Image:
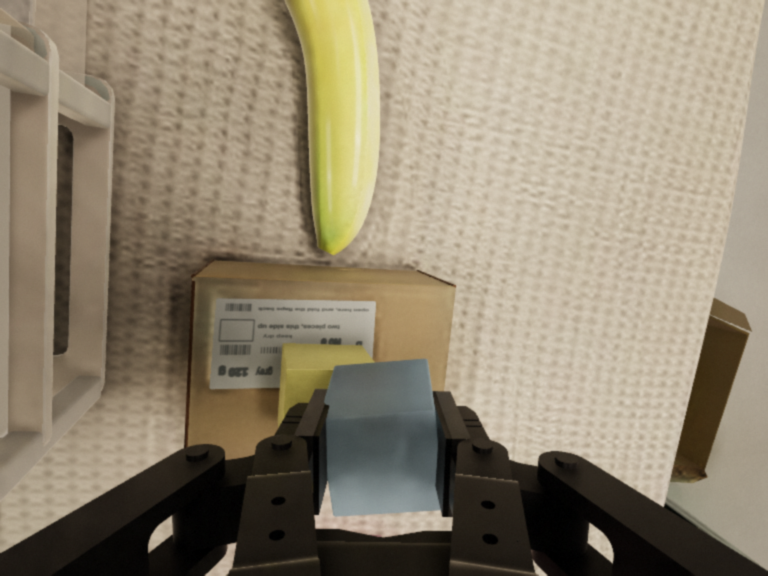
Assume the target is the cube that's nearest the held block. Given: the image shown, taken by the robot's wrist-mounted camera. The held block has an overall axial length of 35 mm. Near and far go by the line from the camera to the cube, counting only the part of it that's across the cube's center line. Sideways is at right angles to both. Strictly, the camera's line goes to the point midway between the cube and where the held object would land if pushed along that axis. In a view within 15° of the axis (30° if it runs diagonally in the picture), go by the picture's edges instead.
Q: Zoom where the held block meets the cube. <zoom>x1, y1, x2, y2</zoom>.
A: <zoom>220, 286, 510, 576</zoom>
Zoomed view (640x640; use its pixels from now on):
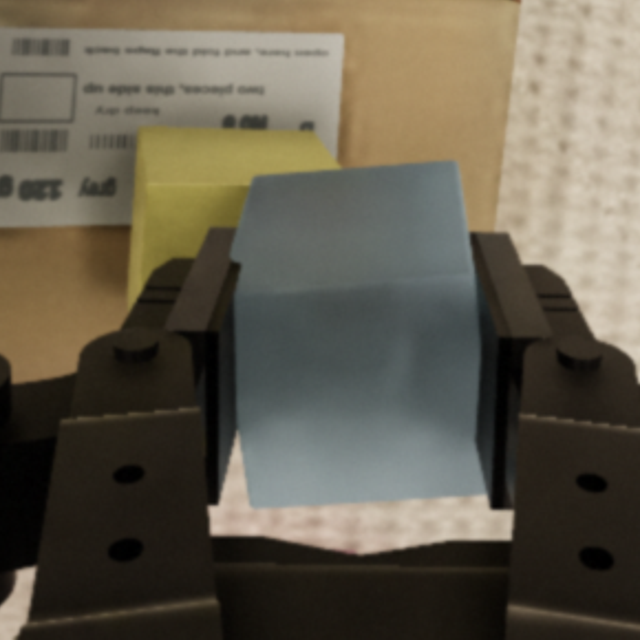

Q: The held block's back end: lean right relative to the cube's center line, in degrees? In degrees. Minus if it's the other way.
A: -16

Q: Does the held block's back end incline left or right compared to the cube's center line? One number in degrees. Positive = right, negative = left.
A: -16

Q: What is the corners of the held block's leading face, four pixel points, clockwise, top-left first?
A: (251, 174), (458, 157), (472, 341), (277, 355)

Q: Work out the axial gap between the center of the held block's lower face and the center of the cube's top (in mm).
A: 6.5 mm

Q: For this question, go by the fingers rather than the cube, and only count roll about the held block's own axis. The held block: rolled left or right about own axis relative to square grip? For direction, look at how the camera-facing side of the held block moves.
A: left

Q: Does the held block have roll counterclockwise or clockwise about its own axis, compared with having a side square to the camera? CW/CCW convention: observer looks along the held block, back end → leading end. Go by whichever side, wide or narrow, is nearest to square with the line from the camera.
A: counterclockwise

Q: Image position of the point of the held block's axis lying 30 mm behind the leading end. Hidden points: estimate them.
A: (358, 373)

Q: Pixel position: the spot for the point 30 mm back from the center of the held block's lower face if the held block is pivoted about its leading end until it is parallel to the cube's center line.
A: (415, 346)

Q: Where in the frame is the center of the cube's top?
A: (245, 283)

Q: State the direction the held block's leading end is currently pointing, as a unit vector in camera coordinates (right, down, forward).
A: [0.03, -0.28, 0.96]

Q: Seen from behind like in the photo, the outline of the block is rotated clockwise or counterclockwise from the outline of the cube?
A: counterclockwise

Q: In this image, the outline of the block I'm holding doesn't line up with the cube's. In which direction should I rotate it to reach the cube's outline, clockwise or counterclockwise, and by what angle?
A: Clockwise, 12°.

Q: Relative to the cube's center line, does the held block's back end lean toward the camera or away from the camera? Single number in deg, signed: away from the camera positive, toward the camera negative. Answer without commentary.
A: +1

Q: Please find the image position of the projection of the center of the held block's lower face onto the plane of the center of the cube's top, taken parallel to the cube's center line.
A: (355, 244)

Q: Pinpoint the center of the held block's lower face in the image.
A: (364, 259)
